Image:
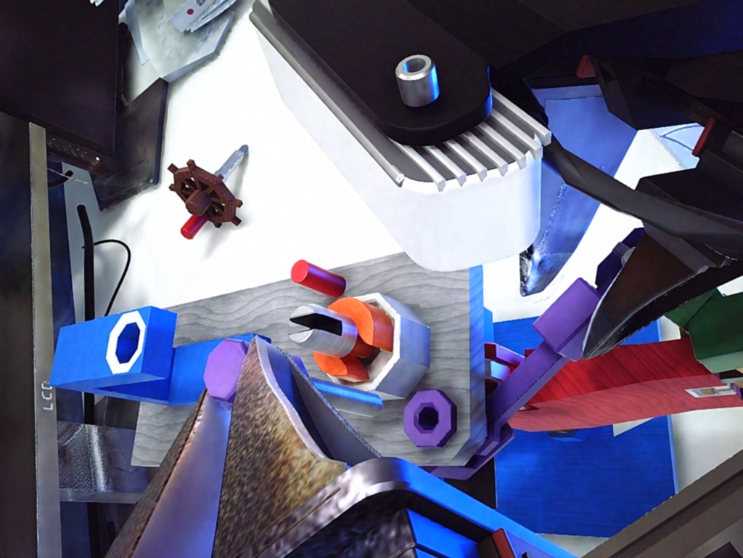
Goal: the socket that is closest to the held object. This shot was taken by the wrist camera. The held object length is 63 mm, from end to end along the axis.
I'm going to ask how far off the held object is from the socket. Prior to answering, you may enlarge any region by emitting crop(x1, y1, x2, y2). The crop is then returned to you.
crop(290, 340, 460, 510)
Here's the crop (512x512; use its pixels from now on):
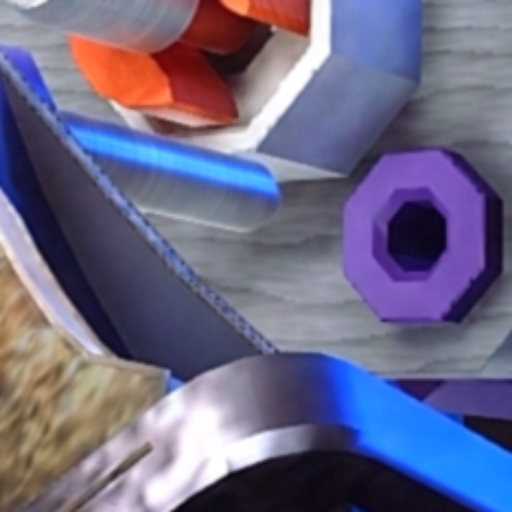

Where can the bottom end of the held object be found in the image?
(265, 200)

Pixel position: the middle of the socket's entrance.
(410, 234)

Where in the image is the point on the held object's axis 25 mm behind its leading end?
(112, 163)

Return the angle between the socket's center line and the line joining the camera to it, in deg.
34°

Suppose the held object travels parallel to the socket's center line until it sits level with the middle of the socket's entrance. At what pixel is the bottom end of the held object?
(393, 230)

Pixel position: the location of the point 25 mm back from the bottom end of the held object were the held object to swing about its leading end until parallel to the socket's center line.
(98, 161)

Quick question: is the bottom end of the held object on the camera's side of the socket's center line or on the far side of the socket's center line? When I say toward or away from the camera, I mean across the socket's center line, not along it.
Far side

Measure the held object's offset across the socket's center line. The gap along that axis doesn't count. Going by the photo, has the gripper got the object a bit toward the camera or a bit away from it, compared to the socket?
A bit away from the camera, 2 mm.

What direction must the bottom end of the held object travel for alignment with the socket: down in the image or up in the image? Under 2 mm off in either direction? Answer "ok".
ok

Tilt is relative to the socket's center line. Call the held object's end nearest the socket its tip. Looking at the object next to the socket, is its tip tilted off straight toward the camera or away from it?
Its tip is tilted off away from the camera.

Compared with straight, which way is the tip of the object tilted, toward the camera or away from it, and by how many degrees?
Away from the camera, 4°

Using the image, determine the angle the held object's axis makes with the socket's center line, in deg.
4°
